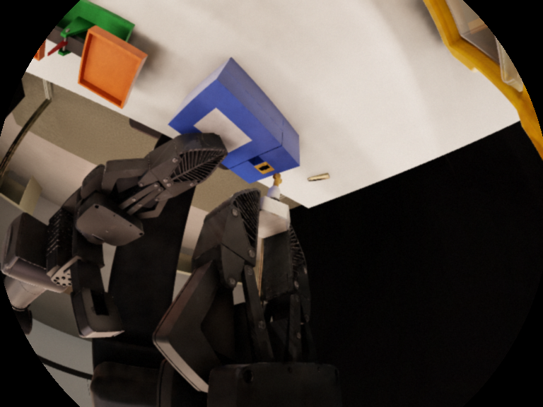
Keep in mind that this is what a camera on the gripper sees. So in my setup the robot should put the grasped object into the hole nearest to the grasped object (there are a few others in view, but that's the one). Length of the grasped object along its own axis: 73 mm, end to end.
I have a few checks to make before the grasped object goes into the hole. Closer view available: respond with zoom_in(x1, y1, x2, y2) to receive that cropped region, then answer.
zoom_in(220, 130, 320, 230)
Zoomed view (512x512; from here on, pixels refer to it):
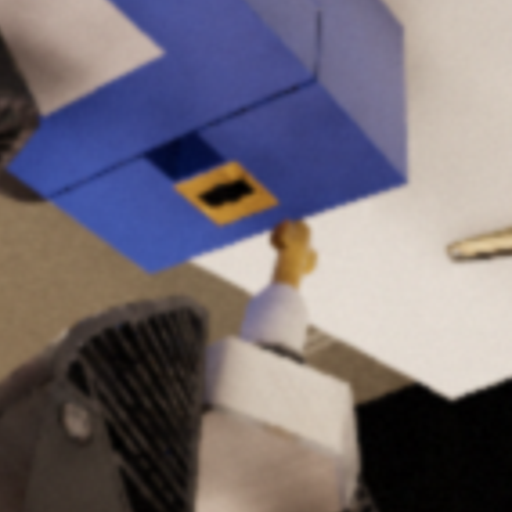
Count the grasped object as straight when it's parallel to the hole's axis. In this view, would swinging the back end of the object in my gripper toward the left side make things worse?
Yes
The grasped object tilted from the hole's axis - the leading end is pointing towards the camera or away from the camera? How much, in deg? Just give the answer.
17° away
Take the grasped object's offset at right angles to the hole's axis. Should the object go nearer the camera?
No
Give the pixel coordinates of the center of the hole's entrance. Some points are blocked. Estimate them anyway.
[226, 195]
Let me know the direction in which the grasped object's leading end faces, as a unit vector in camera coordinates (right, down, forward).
[0.17, -0.70, 0.69]
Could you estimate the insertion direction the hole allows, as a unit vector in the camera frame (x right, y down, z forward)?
[0.07, -0.89, 0.45]
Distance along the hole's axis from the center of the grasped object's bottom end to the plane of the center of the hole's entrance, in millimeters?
14 mm
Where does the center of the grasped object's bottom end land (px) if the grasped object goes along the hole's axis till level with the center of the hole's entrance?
[302, 173]
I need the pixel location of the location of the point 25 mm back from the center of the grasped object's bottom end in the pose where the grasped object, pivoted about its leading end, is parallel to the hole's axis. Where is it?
[293, 325]
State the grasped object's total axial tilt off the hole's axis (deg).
18
